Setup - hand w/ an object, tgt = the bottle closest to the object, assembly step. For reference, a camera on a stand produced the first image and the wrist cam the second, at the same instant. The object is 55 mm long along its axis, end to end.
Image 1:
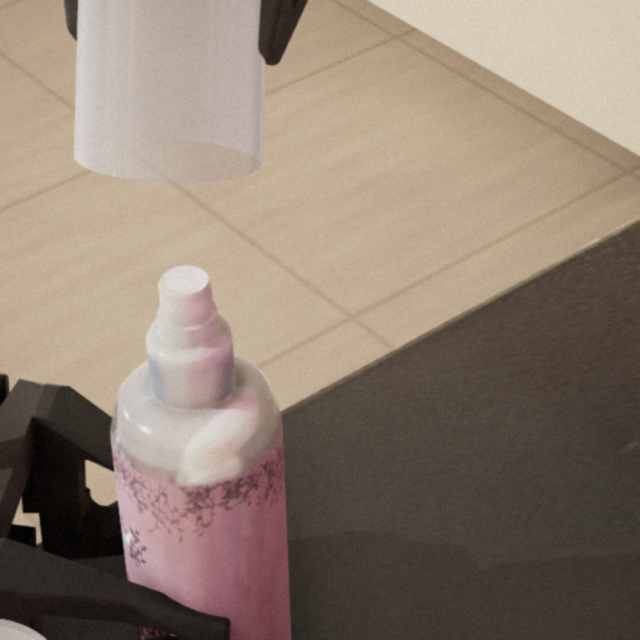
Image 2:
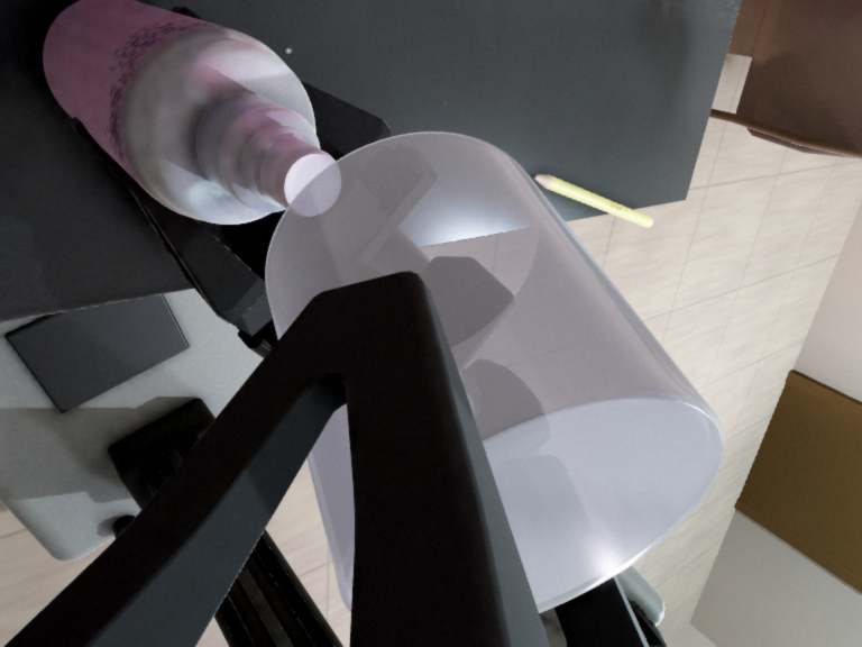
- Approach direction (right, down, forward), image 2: [-0.60, -0.42, 0.69]
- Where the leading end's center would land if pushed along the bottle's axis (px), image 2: (309, 201)
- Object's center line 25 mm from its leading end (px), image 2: (458, 362)
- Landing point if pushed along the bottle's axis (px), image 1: (179, 273)
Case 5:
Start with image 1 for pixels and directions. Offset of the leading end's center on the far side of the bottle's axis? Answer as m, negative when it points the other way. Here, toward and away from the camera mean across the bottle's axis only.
+0.0034
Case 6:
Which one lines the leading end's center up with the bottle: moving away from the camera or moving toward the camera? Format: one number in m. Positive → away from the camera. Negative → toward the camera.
-0.0034
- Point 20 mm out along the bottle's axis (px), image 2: (361, 213)
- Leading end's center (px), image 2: (410, 264)
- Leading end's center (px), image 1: (168, 160)
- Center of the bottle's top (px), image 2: (313, 185)
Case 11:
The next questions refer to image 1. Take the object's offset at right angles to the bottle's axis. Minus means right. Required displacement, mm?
-1.2 mm
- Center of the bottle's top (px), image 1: (184, 280)
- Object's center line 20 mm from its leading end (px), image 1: (170, 87)
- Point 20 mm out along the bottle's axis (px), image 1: (179, 222)
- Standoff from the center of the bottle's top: 0.0383 m
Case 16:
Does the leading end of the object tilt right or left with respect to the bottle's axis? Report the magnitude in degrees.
Left, 7°
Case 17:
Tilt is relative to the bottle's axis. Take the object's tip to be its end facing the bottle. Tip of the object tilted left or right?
Left
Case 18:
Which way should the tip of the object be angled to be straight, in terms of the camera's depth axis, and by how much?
Away from the camera, 20°
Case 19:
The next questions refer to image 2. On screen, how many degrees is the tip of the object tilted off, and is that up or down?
20°, up
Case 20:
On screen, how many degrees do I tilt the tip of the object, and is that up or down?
20°, down
